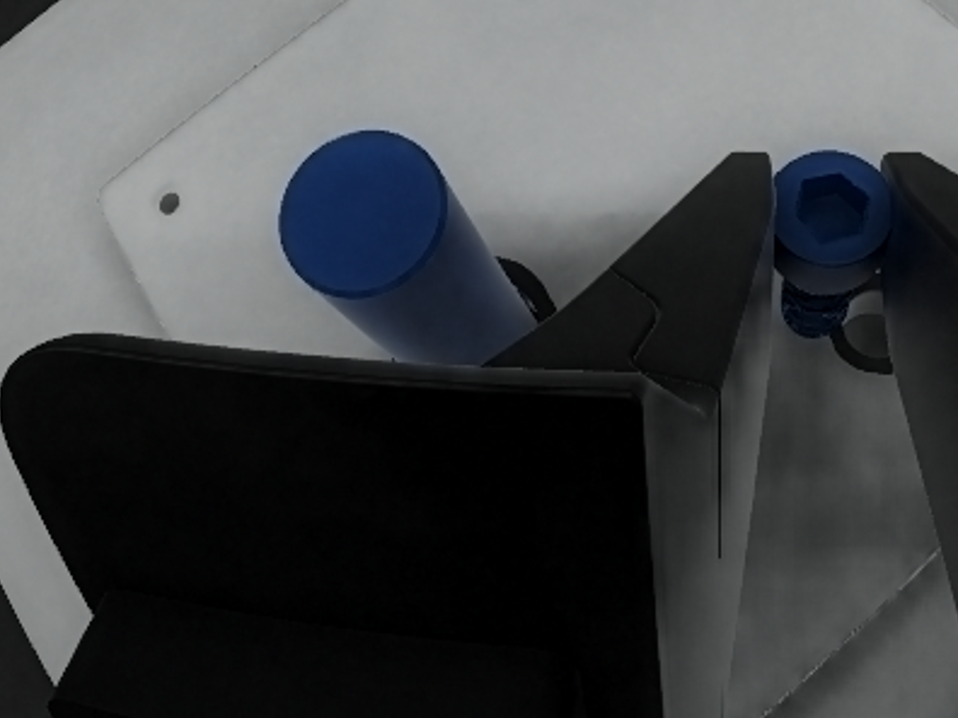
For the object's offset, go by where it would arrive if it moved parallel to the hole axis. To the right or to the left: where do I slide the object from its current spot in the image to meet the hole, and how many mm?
To the right, 8 mm

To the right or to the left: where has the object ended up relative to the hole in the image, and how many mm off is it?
To the left, 8 mm

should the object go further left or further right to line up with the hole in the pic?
further right

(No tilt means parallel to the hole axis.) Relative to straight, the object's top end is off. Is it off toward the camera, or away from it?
away
